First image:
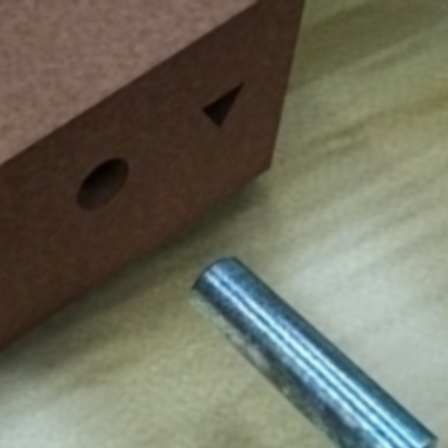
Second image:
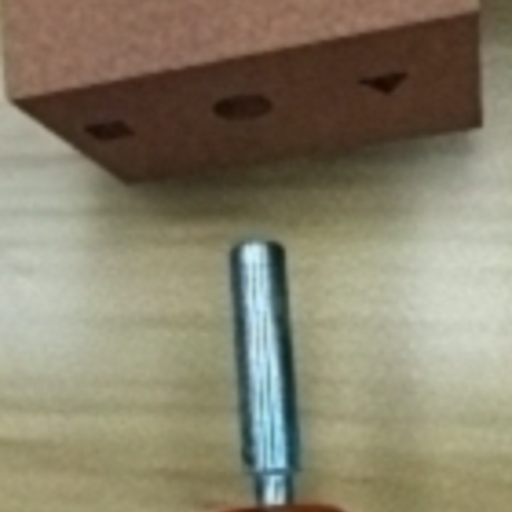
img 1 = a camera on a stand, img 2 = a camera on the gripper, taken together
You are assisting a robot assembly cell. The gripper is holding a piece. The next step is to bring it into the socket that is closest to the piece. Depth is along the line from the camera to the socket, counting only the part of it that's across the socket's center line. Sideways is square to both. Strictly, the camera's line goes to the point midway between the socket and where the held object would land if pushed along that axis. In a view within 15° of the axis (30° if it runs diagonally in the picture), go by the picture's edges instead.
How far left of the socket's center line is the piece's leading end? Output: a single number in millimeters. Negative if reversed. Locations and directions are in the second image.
-0.4
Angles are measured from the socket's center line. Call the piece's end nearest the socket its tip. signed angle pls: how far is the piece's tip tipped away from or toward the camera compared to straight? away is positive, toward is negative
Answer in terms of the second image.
+5°
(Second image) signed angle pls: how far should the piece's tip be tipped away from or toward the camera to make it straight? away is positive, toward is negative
-5°
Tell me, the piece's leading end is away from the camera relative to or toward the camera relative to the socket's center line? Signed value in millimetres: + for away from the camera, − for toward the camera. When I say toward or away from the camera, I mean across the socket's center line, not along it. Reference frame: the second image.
-3.1
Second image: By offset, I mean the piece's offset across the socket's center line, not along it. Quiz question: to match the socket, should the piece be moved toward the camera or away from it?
Away from it
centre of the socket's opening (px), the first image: (103, 185)
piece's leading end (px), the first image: (212, 280)
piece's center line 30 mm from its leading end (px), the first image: (353, 412)
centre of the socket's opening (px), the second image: (243, 107)
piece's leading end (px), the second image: (256, 249)
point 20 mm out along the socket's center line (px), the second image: (251, 210)
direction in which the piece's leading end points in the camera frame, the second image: [-0.08, -0.98, 0.19]
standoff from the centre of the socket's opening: 28.2 mm
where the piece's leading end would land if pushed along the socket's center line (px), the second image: (244, 100)
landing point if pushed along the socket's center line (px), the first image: (107, 171)
